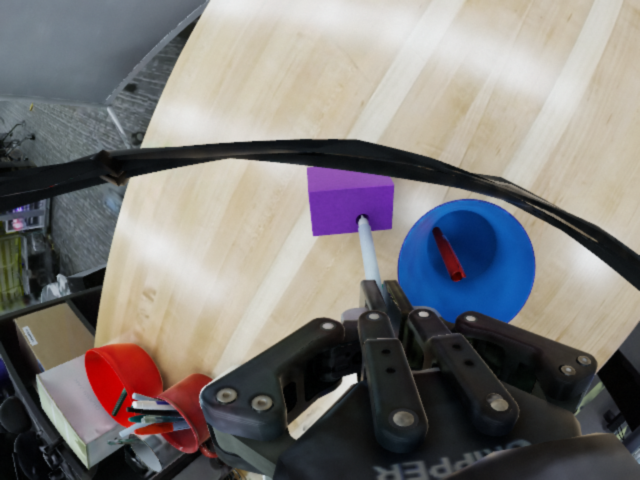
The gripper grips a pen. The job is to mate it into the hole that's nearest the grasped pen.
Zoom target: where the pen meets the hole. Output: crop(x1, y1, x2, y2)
crop(310, 180, 410, 280)
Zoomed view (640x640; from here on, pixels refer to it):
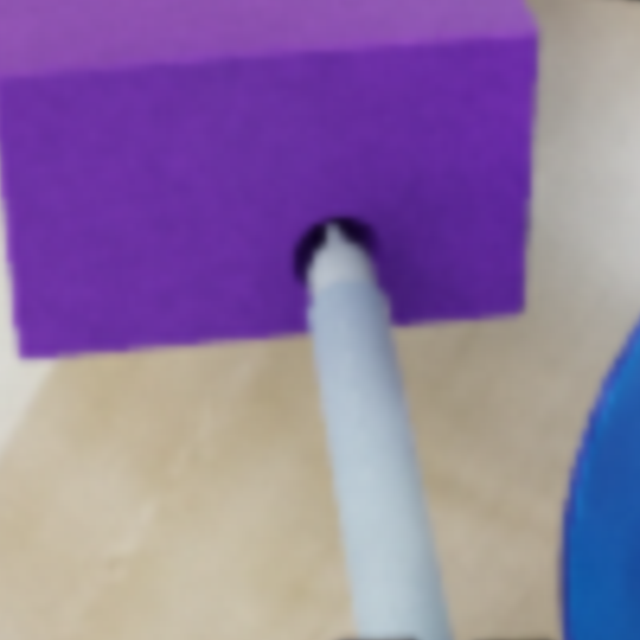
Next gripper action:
Swing the pen's back end 4° to the right and 5° nearer to the camera, pivoting on its leading end. Shift the pen 5 mm further from the camera. Then slide it straight in.
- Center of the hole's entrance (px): (338,257)
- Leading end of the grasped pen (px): (333,225)
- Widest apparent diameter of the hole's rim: 93 px
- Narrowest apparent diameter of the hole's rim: 77 px
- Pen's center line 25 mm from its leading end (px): (361,383)
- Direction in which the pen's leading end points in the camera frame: [-0.01, -0.67, 0.74]
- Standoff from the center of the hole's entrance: 1 mm
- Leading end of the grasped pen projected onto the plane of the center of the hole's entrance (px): (331,219)
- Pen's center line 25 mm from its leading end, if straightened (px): (375,363)
